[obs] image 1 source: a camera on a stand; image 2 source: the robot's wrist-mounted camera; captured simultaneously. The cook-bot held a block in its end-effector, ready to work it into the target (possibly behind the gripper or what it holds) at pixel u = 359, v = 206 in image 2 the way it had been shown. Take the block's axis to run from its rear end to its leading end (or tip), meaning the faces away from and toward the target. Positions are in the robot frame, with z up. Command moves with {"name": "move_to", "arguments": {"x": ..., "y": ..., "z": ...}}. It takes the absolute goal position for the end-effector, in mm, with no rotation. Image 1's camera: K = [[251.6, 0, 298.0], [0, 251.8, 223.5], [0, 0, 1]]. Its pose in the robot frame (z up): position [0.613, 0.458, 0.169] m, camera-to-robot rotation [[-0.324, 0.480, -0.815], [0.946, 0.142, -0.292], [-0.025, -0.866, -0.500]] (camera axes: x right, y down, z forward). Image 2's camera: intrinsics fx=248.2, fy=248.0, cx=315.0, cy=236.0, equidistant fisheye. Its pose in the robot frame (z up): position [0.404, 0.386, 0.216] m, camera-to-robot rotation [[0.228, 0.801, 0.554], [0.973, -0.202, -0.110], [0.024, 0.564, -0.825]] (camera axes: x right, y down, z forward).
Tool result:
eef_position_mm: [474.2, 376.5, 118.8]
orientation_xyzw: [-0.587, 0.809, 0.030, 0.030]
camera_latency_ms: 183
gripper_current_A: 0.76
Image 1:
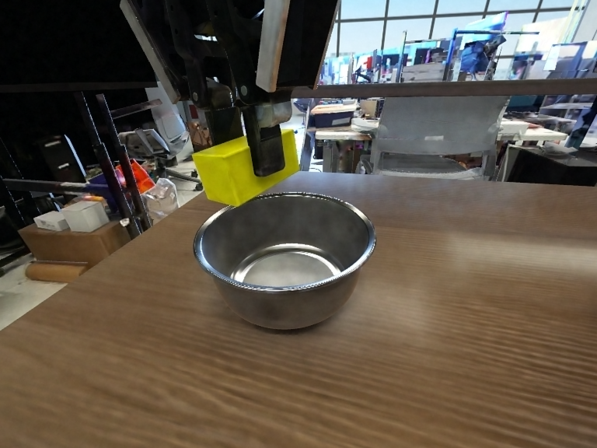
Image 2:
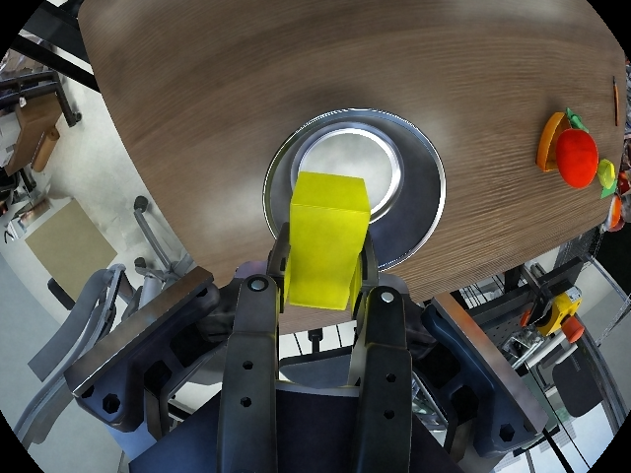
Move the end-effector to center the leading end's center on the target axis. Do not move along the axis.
{"name": "move_to", "arguments": {"x": 480.8, "y": 398.0, "z": 118.8}}
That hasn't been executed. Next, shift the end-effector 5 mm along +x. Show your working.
Now at [474.2, 376.5, 118.8]
Move by [5.0, 0.0, 0.0]
x: 474.2 + 5.0 = 479.2
y: 376.5 + 0.0 = 376.5
z: 118.8 + 0.0 = 118.8
Answer: {"name": "move_to", "arguments": {"x": 479.2, "y": 376.5, "z": 118.8}}
